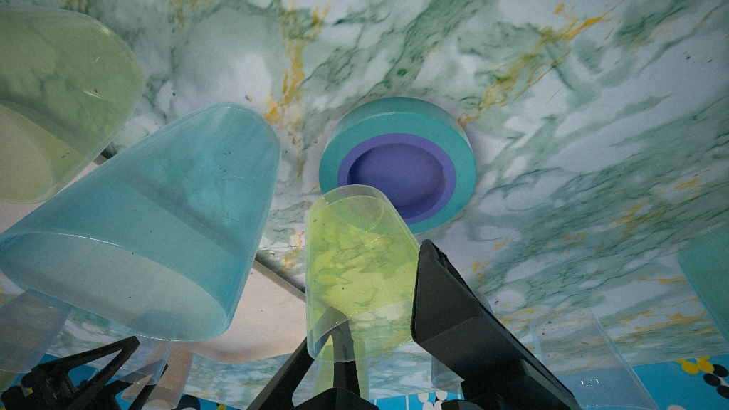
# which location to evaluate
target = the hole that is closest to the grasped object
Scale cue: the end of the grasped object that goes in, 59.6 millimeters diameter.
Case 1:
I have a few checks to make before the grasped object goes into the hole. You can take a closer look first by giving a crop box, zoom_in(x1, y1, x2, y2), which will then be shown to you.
zoom_in(160, 90, 480, 410)
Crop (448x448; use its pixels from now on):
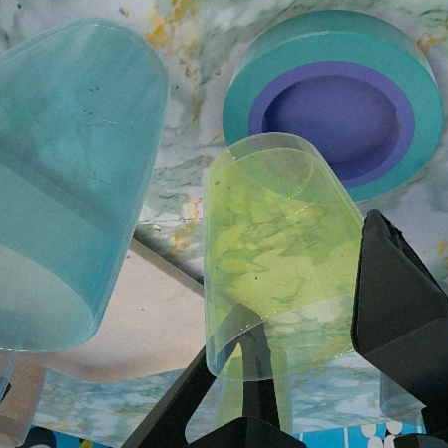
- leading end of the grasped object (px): (263, 173)
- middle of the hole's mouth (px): (329, 134)
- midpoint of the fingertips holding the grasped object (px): (309, 272)
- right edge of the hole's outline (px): (398, 140)
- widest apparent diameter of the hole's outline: 138 px
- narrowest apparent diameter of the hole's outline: 107 px
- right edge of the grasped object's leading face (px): (317, 163)
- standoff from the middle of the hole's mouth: 9.3 mm
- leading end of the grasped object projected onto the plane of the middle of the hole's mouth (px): (265, 160)
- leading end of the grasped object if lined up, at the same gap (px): (329, 147)
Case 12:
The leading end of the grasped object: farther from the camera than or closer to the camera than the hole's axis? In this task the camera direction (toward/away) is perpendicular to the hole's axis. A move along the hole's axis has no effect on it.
farther
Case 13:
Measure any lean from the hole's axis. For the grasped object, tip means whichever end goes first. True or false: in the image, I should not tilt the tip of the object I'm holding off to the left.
True
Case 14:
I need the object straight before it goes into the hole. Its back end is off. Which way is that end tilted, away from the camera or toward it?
Away from the camera.
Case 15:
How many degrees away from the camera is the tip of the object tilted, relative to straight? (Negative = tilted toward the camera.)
-4°
